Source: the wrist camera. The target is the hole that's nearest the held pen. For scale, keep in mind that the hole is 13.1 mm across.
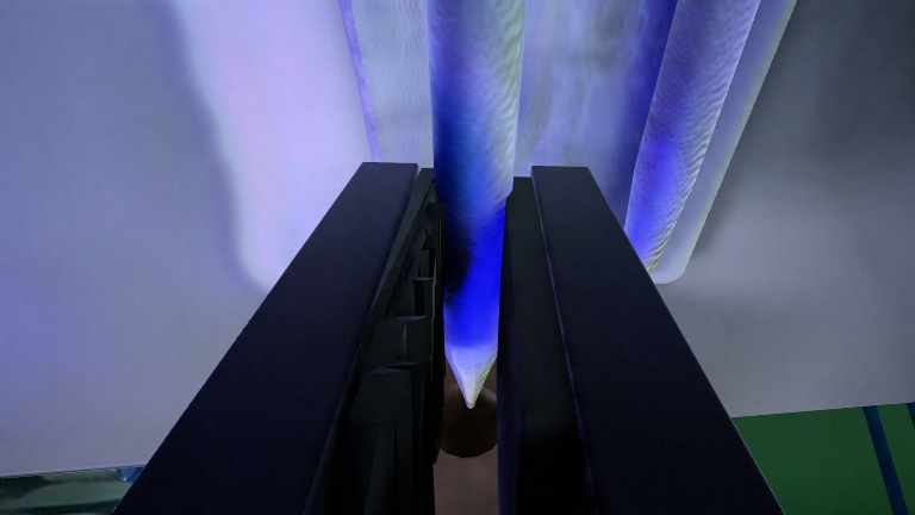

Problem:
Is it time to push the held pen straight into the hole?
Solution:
Yes. It's lined up and straight, so push it straight in.
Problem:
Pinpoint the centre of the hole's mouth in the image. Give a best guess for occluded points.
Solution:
(466, 419)
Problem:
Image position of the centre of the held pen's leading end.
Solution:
(470, 405)
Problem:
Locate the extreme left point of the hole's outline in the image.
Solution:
(425, 420)
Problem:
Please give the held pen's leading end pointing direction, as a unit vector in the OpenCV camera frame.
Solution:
[0.01, 0.60, 0.80]
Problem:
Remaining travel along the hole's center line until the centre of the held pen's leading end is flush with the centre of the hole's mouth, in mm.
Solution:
1.7 mm
